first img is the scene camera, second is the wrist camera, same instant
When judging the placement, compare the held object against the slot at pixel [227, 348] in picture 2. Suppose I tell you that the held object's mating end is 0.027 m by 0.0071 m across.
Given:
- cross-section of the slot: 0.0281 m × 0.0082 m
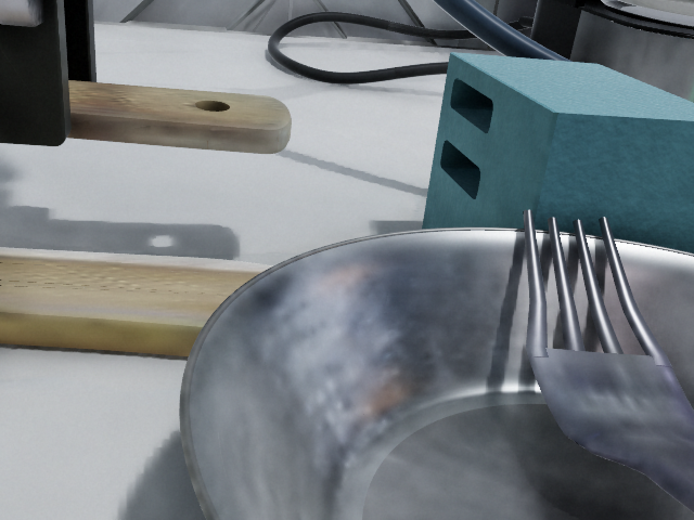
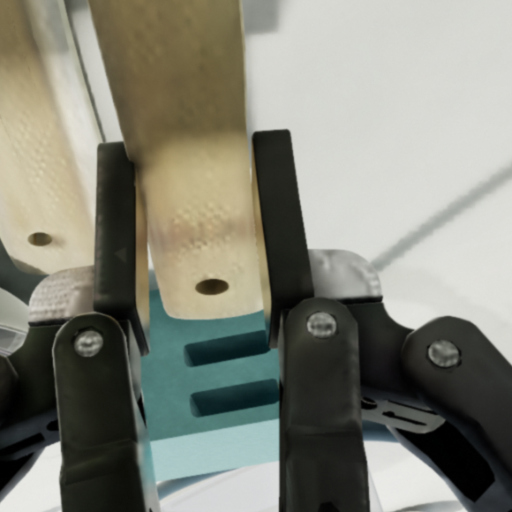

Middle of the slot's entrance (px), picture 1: [459, 168]
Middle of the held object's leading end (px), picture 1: [291, 125]
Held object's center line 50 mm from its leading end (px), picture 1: [78, 110]
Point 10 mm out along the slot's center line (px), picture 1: [422, 166]
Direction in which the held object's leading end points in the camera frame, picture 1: [0.99, 0.04, 0.16]
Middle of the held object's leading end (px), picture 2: [218, 309]
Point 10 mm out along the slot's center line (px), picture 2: [222, 335]
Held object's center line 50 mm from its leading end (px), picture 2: [201, 202]
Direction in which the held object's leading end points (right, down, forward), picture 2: [0.09, 0.48, 0.87]
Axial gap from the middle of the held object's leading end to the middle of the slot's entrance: 44.4 mm
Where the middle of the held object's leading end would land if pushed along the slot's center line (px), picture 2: [240, 370]
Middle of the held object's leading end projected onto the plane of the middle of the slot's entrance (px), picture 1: [460, 134]
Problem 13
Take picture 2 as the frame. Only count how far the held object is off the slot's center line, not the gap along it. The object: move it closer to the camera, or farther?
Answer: Farther
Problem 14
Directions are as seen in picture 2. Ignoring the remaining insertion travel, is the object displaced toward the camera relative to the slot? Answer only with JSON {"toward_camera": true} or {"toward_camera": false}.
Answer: {"toward_camera": true}
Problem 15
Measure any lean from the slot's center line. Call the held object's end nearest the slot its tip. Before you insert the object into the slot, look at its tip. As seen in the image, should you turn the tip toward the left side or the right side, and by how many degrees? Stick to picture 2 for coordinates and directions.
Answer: The right side, 5 degrees
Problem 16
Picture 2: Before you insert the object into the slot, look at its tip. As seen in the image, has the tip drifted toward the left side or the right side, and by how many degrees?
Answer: The left side, 5 degrees
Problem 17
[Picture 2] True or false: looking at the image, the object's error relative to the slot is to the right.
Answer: True
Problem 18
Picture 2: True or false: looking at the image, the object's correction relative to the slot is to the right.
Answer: False
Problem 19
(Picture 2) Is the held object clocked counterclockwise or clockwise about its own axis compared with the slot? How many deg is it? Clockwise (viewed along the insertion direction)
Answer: Clockwise, 4°
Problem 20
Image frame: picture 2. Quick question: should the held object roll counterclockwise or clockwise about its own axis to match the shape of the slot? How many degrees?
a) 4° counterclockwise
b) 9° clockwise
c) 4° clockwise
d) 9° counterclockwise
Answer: a
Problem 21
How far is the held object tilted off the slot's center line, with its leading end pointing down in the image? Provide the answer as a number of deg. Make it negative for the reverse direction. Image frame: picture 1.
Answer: 1
